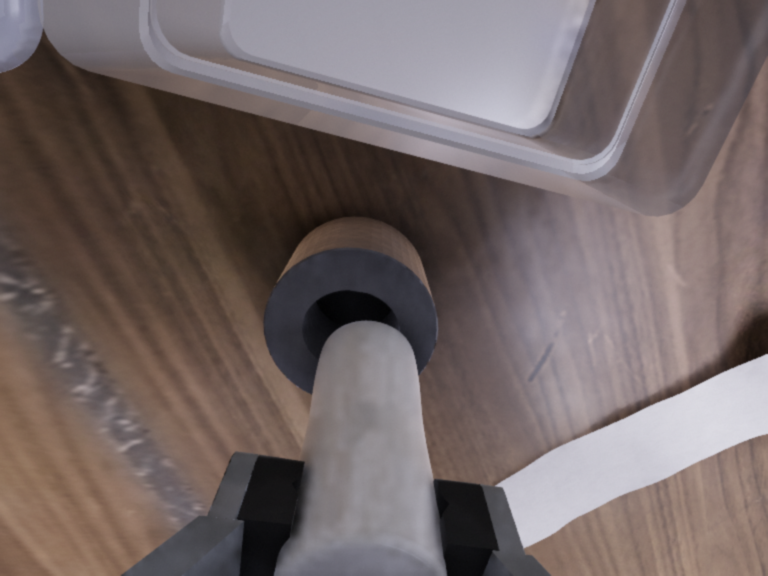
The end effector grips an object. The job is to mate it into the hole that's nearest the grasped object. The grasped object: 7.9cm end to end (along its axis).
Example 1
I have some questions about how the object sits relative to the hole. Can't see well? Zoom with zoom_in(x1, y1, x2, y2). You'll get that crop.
zoom_in(170, 166, 580, 576)
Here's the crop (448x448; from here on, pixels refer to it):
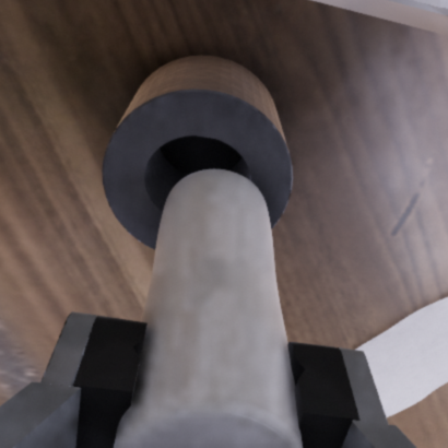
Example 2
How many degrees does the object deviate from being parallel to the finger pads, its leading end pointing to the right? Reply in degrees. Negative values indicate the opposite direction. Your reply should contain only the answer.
0
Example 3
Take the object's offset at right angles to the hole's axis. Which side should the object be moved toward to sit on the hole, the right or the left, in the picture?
left
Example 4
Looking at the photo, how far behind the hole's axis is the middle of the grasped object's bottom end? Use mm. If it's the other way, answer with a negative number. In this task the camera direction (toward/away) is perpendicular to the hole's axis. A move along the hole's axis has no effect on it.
8
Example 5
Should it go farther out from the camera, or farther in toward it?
Farther in toward the camera, 8 mm.
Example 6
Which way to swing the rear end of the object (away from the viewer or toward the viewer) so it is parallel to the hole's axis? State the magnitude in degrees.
toward, 1°
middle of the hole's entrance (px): (197, 181)
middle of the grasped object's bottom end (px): (216, 209)
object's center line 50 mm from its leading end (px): (212, 332)
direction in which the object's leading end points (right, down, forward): [-0.02, -0.39, 0.92]
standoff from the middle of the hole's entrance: 2 mm
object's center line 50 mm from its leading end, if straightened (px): (212, 328)
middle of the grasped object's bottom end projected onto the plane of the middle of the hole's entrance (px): (216, 206)
